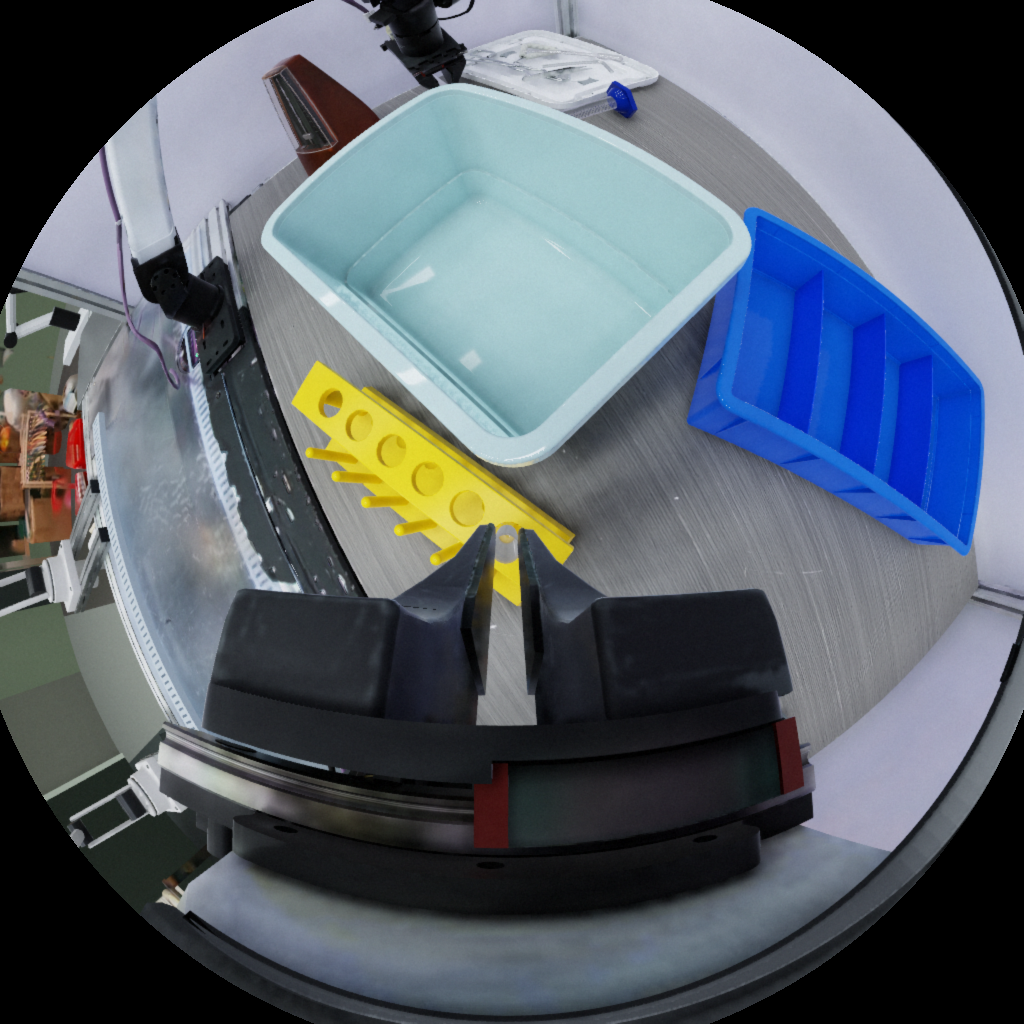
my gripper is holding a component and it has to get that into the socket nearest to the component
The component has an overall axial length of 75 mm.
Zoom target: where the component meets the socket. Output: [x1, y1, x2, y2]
[450, 490, 550, 590]
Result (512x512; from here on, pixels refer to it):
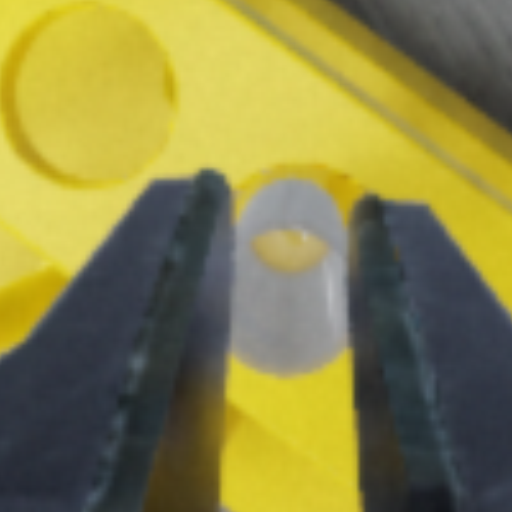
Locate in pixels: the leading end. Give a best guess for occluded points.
(291, 225)
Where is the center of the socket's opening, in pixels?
(300, 257)
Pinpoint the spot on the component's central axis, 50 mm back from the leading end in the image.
(288, 267)
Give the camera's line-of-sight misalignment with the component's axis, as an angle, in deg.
4°
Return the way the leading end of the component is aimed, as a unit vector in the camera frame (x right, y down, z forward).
[-0.01, -0.02, 1.00]
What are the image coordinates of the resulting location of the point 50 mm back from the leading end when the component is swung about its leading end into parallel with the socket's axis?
(205, 282)
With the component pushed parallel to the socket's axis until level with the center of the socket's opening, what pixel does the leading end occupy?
(298, 221)
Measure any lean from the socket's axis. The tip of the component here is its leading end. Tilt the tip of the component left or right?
Right
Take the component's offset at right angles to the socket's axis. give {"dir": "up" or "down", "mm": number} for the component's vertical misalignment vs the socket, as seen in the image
{"dir": "up", "mm": 4.3}
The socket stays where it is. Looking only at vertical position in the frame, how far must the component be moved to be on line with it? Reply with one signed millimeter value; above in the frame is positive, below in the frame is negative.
-4.3 mm
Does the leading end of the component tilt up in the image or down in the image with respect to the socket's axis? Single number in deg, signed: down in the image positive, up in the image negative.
2
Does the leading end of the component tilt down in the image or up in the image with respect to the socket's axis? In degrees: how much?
Down, 2°
